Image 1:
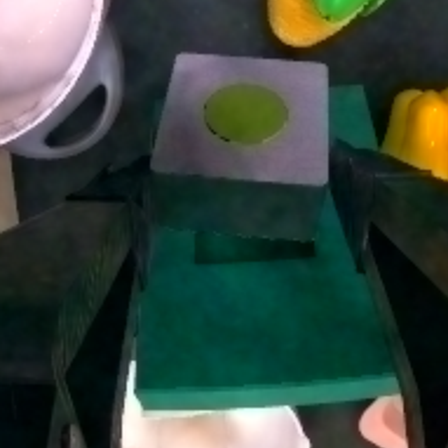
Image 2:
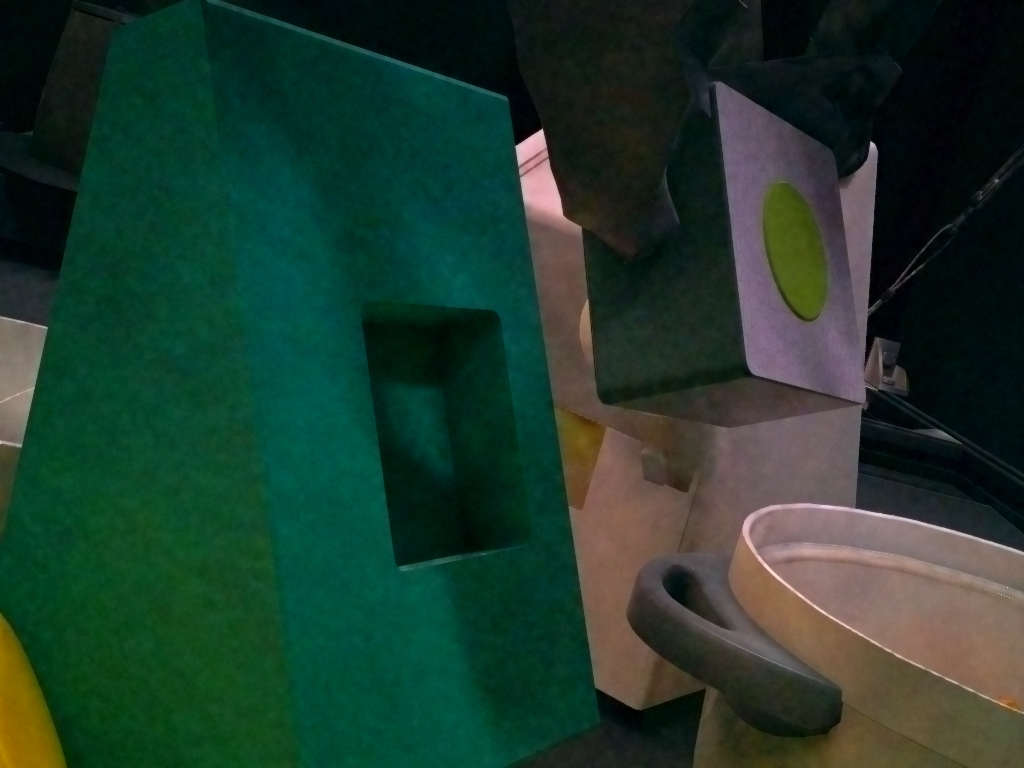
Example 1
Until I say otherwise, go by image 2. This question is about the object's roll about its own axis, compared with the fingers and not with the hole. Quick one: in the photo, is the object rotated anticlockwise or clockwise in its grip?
It's rotated clockwise in its grip.
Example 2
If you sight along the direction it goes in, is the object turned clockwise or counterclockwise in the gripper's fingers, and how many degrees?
Clockwise, 9 degrees
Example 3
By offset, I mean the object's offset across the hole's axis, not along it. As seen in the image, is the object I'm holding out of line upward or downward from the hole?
upward
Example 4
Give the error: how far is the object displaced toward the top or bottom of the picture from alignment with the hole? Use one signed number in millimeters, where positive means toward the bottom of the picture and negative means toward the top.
-14.5 mm
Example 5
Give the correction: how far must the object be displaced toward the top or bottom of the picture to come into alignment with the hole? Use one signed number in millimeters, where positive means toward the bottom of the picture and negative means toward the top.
+14.5 mm
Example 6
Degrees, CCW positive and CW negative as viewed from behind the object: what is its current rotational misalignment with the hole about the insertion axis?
-8°
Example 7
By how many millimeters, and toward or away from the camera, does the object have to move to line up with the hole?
3.2 mm toward the camera.
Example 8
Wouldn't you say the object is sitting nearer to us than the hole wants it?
No
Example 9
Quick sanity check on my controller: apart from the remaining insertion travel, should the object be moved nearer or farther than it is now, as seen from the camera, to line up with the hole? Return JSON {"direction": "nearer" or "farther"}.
{"direction": "nearer"}
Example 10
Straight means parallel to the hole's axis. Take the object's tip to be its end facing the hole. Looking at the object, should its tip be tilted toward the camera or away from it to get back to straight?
toward
